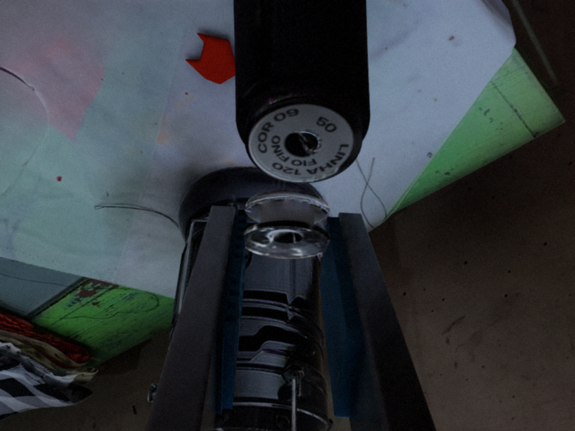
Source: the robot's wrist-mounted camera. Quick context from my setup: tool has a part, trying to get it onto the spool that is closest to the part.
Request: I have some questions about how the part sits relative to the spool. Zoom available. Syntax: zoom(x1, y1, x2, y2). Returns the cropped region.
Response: zoom(180, 30, 440, 290)
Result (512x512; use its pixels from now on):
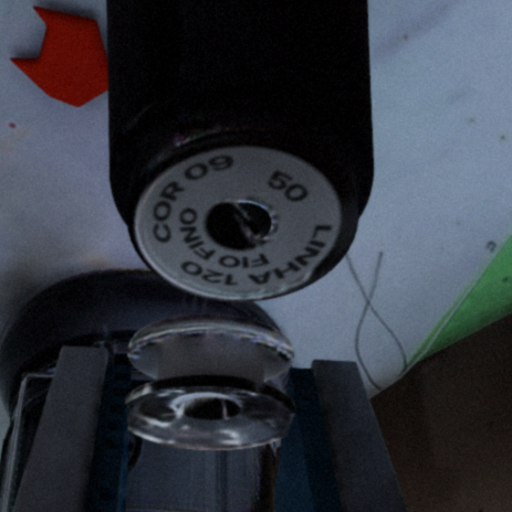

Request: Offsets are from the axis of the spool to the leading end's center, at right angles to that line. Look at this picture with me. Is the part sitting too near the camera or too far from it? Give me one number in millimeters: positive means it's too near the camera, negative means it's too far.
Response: -2.3 mm

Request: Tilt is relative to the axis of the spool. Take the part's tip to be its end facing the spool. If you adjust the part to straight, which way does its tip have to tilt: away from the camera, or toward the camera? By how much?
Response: Away from the camera, 16 degrees

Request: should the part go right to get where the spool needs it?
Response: yes
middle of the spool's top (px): (242, 224)
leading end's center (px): (210, 350)
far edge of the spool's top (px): (241, 303)
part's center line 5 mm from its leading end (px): (209, 386)
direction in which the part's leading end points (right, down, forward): [0.02, -0.91, 0.41]
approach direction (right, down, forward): [0.01, -0.77, 0.64]

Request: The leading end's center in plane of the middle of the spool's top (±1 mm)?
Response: no
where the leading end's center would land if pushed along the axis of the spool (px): (211, 236)
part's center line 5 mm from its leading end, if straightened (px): (210, 380)
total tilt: 16 deg
